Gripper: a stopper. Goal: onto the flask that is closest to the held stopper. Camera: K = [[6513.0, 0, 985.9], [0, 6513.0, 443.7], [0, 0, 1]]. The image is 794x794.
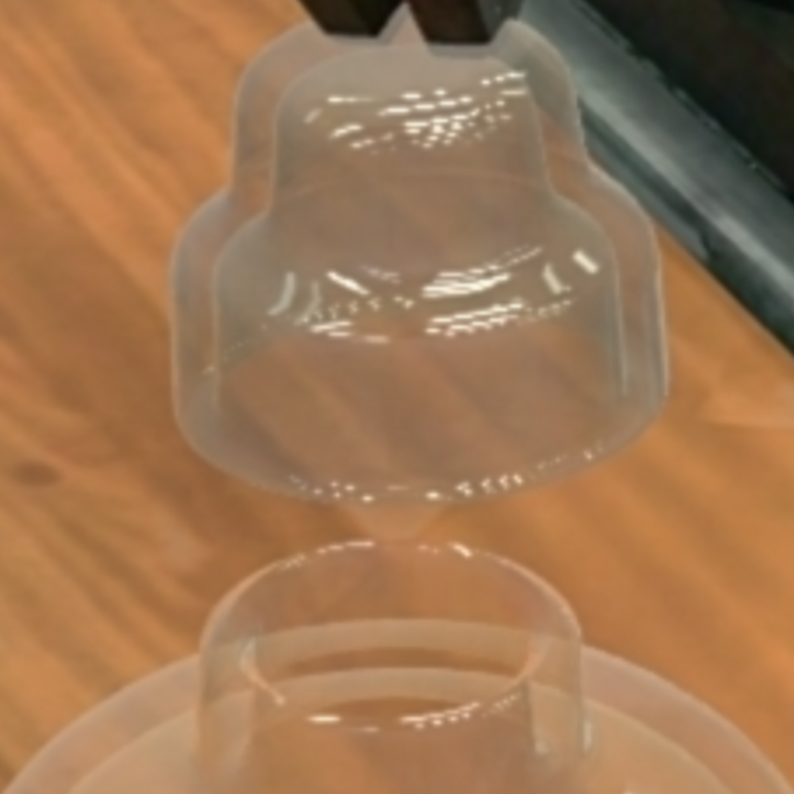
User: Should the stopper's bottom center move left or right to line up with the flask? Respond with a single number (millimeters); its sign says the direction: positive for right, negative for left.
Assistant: -2.8
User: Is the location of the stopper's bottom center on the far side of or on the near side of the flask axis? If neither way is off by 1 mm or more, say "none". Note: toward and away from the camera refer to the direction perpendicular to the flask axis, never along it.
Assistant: none
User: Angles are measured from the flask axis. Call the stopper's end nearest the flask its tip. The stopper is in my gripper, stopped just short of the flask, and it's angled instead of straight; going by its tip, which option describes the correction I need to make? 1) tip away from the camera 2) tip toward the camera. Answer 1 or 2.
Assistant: 1
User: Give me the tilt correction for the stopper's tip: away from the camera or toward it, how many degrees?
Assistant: Away from the camera, 6°
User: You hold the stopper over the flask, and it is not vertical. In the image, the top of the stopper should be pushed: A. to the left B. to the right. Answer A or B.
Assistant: B
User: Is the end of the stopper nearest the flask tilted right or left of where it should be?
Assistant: right
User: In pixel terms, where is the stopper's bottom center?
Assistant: x=422, y=402
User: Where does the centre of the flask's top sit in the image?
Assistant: x=390, y=628
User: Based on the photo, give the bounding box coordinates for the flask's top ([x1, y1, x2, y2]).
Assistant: [207, 529, 573, 731]
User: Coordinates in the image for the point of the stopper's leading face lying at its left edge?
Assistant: x=174, y=415
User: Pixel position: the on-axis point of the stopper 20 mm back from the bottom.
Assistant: x=408, y=170
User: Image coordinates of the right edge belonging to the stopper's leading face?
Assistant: x=669, y=389
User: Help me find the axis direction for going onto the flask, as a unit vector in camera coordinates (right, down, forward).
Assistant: [-0.03, 0.85, 0.53]
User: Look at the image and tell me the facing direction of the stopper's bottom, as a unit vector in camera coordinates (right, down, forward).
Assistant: [0.02, 0.90, 0.44]
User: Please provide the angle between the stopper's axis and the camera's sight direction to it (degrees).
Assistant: 65
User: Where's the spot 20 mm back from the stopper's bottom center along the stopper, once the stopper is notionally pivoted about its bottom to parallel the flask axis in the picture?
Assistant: x=419, y=182
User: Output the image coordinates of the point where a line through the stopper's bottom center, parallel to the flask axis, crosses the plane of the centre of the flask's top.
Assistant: x=426, y=623
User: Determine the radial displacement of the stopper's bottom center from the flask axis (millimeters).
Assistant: 2.9
